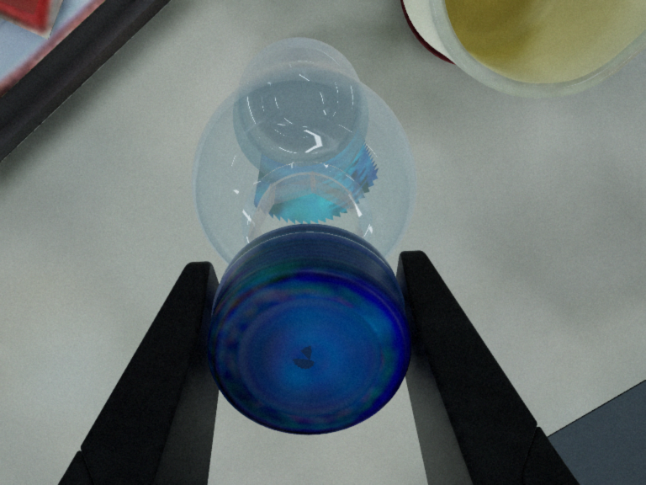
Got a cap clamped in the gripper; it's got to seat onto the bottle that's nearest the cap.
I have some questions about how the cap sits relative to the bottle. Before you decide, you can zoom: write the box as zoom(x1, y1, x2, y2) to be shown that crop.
zoom(100, 140, 420, 460)
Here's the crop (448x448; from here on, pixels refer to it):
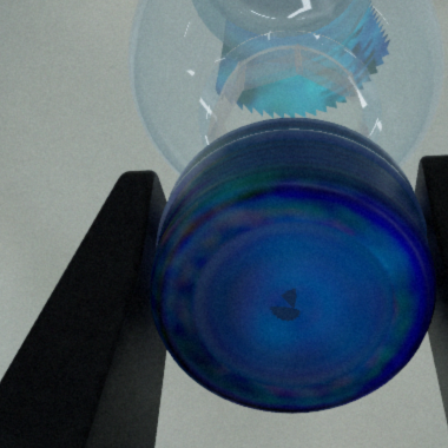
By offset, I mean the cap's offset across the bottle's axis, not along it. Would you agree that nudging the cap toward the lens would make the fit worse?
Yes
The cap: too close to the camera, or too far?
Too close
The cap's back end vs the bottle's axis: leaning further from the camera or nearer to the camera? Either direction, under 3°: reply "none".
none
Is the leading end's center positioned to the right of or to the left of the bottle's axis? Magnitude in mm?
0 mm
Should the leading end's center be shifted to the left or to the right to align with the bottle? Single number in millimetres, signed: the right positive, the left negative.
0
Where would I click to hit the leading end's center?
(292, 233)
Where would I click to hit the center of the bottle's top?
(291, 145)
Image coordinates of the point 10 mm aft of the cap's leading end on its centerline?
(293, 278)
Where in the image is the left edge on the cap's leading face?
(165, 239)
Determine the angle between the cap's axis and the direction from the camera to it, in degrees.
31
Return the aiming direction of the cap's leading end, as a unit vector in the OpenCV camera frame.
[-0.03, -0.41, 0.91]
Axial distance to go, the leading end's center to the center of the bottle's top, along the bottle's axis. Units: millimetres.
31 mm
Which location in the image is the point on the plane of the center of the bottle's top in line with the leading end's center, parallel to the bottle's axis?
(288, 135)
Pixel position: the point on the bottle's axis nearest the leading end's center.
(297, 246)
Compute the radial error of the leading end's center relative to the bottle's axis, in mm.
2
